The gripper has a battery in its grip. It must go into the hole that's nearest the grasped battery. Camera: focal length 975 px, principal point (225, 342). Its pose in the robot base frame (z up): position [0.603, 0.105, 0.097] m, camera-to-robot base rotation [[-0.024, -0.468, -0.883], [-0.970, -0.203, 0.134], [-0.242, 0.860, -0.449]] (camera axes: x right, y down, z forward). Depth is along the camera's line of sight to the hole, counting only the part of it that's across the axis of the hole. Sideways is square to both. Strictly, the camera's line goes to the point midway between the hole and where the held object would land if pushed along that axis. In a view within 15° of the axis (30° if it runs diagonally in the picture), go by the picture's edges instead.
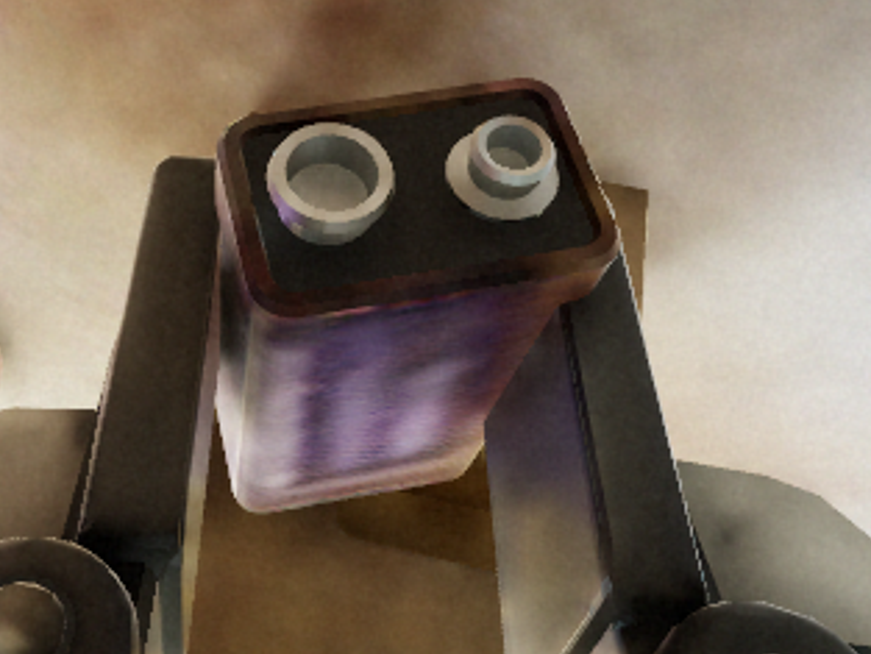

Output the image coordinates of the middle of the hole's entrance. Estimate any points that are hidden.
(454, 489)
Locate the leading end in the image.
(339, 426)
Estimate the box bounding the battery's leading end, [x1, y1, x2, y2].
[209, 340, 475, 520]
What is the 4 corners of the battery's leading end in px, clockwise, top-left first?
(209, 377), (431, 340), (475, 477), (238, 520)
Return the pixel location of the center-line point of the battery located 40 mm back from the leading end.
(403, 224)
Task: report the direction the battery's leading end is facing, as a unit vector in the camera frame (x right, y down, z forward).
[-0.01, 0.45, 0.89]
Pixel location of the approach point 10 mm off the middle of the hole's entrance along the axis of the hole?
(473, 460)
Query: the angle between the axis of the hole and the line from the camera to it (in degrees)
23°
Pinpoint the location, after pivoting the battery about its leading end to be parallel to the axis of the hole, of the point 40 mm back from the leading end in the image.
(402, 218)
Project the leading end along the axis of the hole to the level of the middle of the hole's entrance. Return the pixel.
(326, 469)
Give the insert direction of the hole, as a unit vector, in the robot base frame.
[-1.00, 0.04, 0.00]
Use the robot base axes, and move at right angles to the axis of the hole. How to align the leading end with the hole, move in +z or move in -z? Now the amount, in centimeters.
-z, 0.14 cm
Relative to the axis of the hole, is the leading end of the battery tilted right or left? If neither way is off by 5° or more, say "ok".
ok
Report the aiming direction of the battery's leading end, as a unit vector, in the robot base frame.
[-1.00, 0.04, -0.01]
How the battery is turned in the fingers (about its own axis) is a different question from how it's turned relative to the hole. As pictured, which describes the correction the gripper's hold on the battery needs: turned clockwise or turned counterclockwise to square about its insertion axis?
It needs to be turned clockwise.
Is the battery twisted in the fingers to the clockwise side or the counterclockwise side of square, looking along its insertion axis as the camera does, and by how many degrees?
the counterclockwise side, 16 degrees
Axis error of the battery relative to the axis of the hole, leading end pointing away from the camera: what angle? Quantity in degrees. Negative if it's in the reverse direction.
1
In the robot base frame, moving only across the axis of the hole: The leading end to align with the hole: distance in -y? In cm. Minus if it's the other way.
1.56
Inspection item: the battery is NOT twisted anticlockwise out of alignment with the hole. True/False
False
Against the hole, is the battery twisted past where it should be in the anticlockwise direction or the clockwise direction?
anticlockwise
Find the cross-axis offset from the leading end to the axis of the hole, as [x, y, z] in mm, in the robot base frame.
[-0.6, -15.6, -1.4]
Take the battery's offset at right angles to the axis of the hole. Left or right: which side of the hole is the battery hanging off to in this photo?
left
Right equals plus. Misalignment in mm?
-14.8 mm
